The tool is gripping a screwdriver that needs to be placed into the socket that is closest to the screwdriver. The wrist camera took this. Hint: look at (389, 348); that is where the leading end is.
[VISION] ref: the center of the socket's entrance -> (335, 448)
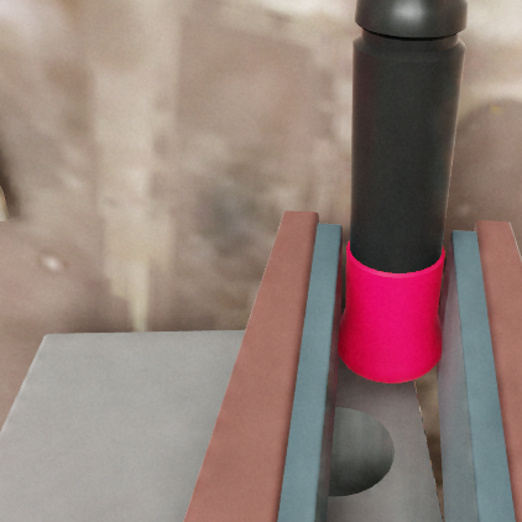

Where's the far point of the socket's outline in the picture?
(339, 407)
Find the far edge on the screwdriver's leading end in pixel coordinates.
(389, 315)
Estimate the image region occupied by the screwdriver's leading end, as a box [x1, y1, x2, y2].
[334, 315, 443, 386]
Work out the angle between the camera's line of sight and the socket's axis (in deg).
42°
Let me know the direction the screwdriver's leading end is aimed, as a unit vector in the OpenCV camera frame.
[-0.03, 0.77, 0.64]
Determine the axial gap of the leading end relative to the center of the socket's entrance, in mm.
9.4 mm
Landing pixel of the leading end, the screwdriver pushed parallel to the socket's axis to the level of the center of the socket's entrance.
(385, 399)
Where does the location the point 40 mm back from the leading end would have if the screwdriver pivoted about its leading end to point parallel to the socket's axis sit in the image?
(414, 30)
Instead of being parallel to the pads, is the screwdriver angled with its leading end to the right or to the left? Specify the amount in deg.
right, 1°
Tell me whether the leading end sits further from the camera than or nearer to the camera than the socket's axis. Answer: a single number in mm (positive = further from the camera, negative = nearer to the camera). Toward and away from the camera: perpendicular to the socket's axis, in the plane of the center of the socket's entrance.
9.8
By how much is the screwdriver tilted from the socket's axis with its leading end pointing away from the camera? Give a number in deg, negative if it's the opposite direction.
1
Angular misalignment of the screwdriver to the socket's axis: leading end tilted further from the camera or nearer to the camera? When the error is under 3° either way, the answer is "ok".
ok
